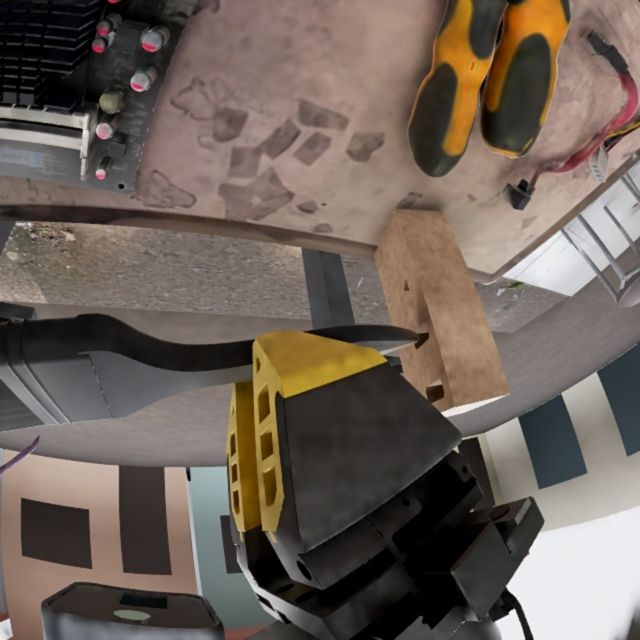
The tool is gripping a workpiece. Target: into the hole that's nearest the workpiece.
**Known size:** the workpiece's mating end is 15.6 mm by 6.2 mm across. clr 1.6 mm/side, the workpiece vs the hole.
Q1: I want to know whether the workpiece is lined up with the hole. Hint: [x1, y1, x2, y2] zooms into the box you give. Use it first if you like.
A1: [330, 270, 460, 400]
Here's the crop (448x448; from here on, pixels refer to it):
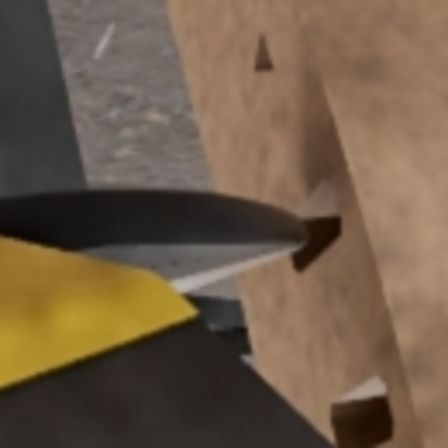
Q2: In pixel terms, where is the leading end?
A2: [299, 230]
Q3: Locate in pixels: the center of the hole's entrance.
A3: [311, 228]
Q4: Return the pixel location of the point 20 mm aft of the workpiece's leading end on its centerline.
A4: [211, 244]
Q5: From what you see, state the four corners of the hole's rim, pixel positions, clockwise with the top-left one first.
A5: [328, 175], [344, 232], [296, 277], [282, 224]
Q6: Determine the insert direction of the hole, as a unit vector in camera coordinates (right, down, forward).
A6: [0.98, -0.07, 0.18]
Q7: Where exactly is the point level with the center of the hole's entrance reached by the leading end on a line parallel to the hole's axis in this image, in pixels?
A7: [312, 229]
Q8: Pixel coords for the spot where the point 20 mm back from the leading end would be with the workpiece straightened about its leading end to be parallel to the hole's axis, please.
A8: [181, 242]
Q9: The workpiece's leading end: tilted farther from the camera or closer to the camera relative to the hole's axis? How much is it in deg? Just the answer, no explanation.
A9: 23° farther
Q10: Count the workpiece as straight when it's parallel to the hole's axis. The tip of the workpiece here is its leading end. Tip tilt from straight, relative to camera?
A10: 23° away from the camera.
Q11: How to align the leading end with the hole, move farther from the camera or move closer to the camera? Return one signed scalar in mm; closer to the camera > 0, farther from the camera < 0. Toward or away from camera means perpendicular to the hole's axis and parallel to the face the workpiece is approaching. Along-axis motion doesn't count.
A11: 0.0
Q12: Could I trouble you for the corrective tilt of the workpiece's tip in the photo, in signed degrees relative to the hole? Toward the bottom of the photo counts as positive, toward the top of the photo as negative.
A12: +2°
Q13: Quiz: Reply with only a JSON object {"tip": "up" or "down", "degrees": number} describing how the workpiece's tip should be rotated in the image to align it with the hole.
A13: {"tip": "down", "degrees": 2}
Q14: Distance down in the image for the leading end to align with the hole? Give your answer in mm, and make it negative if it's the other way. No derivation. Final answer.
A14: -0.1
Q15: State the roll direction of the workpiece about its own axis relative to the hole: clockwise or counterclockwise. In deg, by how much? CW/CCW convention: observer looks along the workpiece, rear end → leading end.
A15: 5° counterclockwise
